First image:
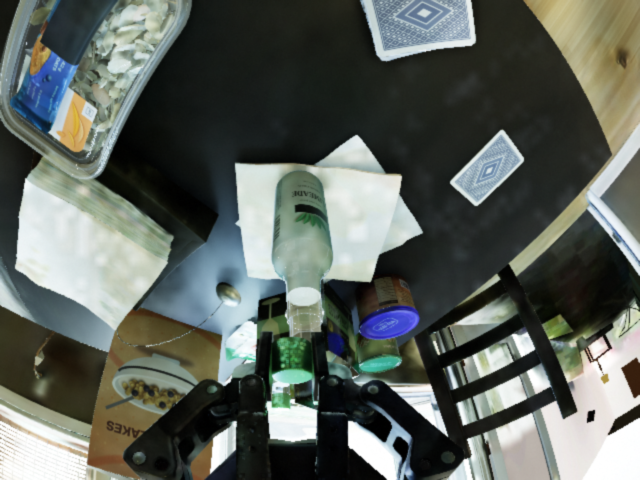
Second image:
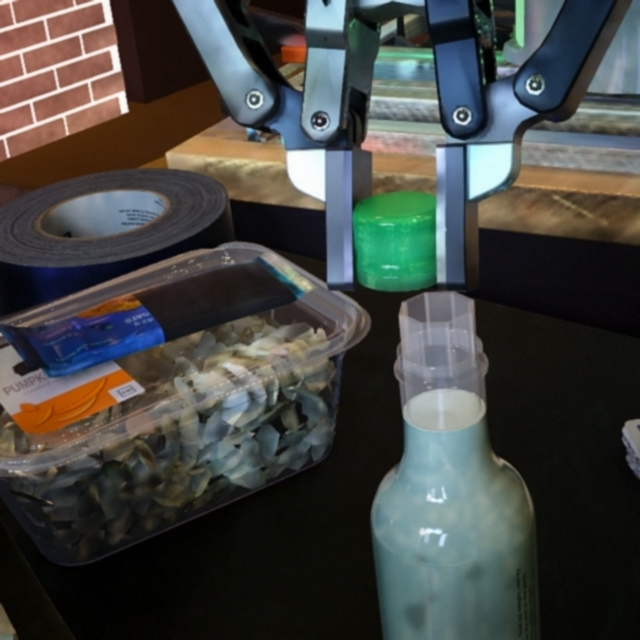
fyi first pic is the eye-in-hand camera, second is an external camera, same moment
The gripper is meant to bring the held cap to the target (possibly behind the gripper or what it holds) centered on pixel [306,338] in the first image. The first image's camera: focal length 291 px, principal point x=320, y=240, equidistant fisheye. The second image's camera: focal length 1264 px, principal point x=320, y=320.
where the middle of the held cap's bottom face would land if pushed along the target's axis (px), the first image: x=291, y=335
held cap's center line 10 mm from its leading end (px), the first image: x=291, y=361
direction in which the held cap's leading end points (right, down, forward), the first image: [-0.08, -0.65, 0.76]
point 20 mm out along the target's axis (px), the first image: x=308, y=367
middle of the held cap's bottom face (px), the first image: x=291, y=346
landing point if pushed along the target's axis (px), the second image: x=405, y=300
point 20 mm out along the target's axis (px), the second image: x=431, y=238
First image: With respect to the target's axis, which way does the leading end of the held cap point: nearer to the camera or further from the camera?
further
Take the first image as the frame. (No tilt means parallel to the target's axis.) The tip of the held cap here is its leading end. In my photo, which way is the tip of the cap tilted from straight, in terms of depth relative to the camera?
Away from the camera
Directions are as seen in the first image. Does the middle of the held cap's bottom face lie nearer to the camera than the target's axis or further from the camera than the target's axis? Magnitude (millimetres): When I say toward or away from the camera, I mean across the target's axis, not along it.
nearer, 4.1 mm
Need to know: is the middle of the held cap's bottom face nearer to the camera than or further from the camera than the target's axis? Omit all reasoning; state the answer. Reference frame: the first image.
nearer
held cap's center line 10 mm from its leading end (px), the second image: x=400, y=239
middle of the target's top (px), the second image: x=437, y=307
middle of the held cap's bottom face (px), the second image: x=403, y=274
